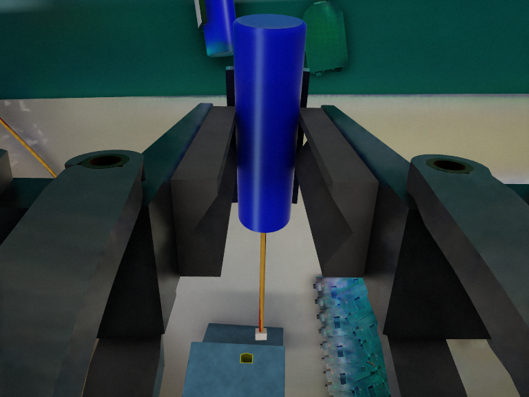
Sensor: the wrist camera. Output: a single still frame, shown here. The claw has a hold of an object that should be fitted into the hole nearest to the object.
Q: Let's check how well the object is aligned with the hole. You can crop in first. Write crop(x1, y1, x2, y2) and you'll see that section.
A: crop(200, 290, 300, 390)
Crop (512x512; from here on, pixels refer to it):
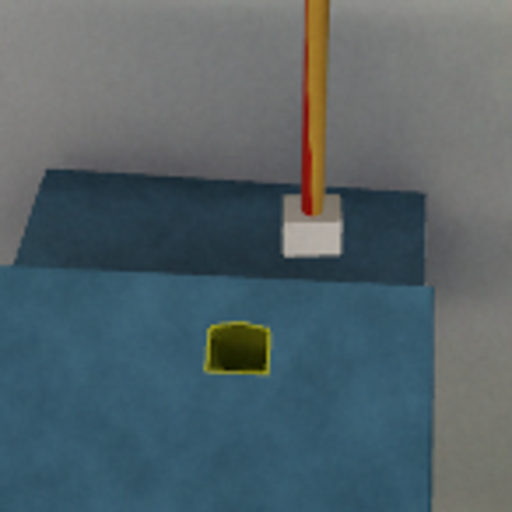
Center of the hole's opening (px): (238, 347)
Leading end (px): (311, 240)
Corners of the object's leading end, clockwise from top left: (282, 225), (339, 223), (340, 256), (283, 257)
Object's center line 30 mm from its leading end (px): (317, 48)
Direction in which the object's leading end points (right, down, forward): [-0.02, 0.79, 0.61]
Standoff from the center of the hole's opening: 34 mm
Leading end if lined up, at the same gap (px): (228, 237)
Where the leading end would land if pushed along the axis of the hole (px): (311, 350)
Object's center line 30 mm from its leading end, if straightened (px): (311, 115)
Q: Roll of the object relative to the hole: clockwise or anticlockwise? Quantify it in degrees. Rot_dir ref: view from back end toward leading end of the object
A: Anticlockwise, 5°
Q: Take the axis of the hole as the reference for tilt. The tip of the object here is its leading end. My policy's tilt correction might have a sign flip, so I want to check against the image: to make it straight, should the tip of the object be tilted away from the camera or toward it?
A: The tip should be tilted away from the camera.
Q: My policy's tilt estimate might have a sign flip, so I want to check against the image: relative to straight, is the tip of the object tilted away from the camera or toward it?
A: The tip is tilted toward the camera.
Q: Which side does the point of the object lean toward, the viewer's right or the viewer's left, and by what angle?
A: The viewer's left, 2°
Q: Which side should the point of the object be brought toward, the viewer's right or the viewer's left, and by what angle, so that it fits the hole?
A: The viewer's right, 2°
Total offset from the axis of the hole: 8 mm
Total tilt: 12°
